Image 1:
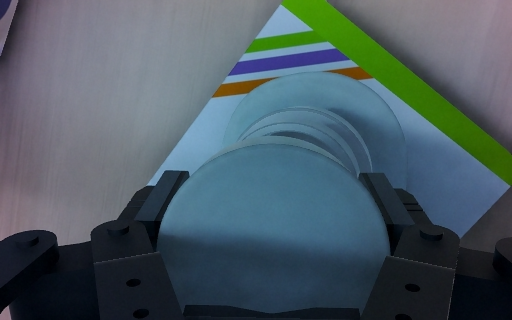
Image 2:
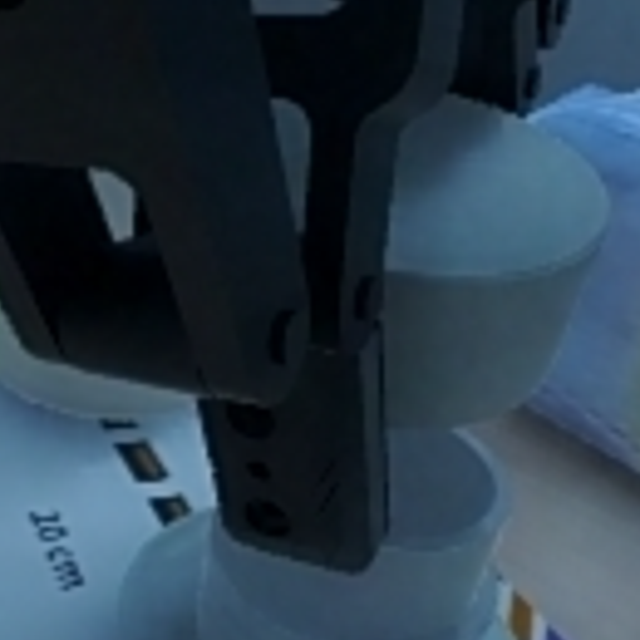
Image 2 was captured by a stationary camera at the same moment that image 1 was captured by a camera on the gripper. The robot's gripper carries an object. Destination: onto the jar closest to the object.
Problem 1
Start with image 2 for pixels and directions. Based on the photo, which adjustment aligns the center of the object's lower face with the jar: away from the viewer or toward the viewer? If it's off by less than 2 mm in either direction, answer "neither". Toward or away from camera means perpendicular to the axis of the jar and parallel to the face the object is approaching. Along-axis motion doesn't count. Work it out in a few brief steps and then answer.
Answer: Image 2: leading end at [377, 309], jar at [381, 460]
Image 1: leading end at [272, 234], jar at [288, 192]
Let g be the gap along the axis, d the offset away from image 2's camera, and s the offset to the right in image 2
s ≈ -6.6 mm
In image 2 it looks 21.5 mm out along the axis: 0.85 g + 0.53 d + 0.01 s = 21.5
In image 1 it looks 4.2 mm across the axis (right is positive): -0.64 d - 0.77 s = 4.2
Solving: g = 24.5 mm, d = 1.4 mm
So: neither
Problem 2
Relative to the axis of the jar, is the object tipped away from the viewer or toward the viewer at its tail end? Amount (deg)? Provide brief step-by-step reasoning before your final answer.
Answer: If it were straight, the object would be seen about 67° from end-on
It's seen about 56° from end-on
Its tail end leans 67 - 56 = 11° toward the viewer, so its leading end points away from the viewer
So: 11° toward
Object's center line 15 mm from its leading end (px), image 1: [272, 250]
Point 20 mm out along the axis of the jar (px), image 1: [276, 205]
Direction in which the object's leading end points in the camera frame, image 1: [0.04, -0.12, 0.99]
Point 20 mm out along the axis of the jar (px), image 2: [412, 352]
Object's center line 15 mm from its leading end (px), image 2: [397, 219]
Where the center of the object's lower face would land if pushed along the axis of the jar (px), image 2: [343, 446]
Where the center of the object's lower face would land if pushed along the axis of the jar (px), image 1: [287, 213]
